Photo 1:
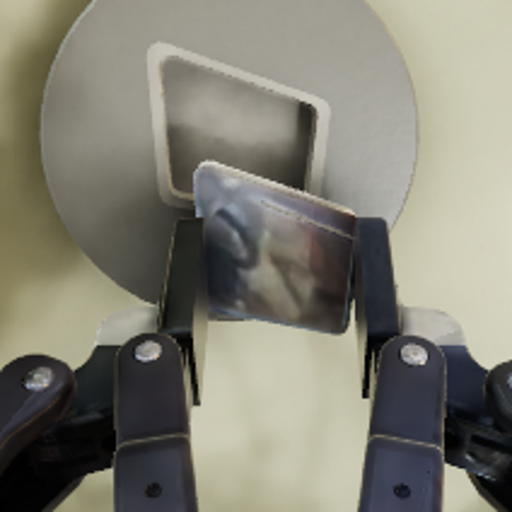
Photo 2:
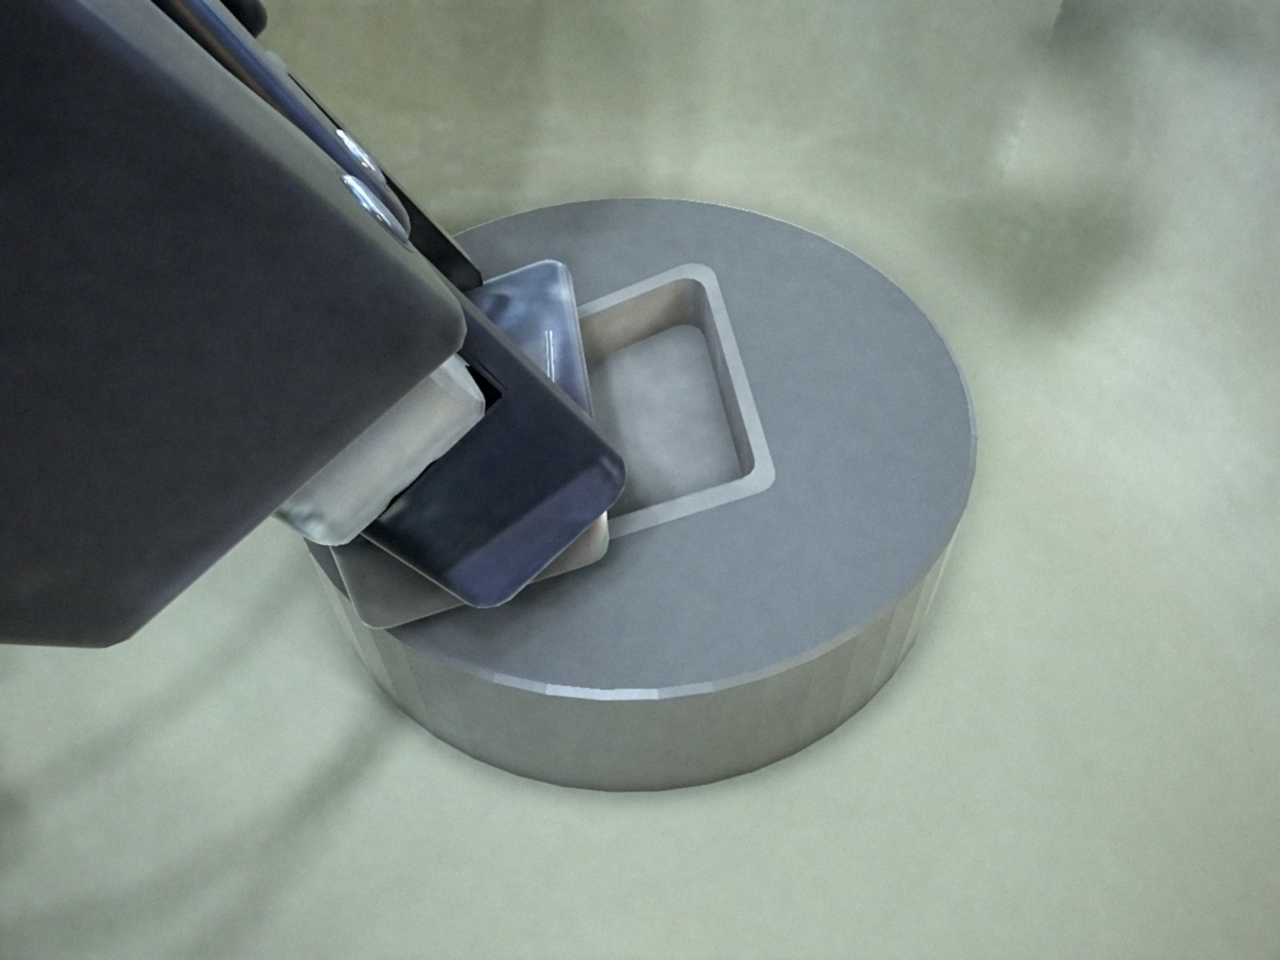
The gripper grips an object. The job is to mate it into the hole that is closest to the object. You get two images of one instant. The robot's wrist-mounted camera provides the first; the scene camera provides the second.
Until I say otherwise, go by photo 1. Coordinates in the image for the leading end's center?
(271, 240)
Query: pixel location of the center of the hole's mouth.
(234, 139)
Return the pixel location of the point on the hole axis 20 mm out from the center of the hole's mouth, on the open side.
(236, 145)
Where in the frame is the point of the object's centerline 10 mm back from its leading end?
(272, 248)
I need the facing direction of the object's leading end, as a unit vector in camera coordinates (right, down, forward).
[-0.03, -0.13, 0.99]
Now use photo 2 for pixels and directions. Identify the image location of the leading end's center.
(481, 472)
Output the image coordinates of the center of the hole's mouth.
(629, 391)
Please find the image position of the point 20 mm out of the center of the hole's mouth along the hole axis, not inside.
(625, 280)
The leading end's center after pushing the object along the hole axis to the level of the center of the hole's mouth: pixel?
(487, 500)
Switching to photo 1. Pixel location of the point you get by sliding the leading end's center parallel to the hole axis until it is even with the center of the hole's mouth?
(269, 235)
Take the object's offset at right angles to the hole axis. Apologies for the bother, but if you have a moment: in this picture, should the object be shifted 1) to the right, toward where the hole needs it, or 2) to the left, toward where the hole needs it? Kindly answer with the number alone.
2
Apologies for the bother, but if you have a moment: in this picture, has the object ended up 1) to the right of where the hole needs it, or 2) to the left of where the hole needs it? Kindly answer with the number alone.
1
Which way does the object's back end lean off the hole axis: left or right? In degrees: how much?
3° left
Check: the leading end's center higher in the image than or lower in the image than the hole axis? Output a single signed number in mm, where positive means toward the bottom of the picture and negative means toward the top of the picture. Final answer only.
26
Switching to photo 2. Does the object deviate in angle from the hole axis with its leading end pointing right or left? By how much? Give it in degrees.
1° right
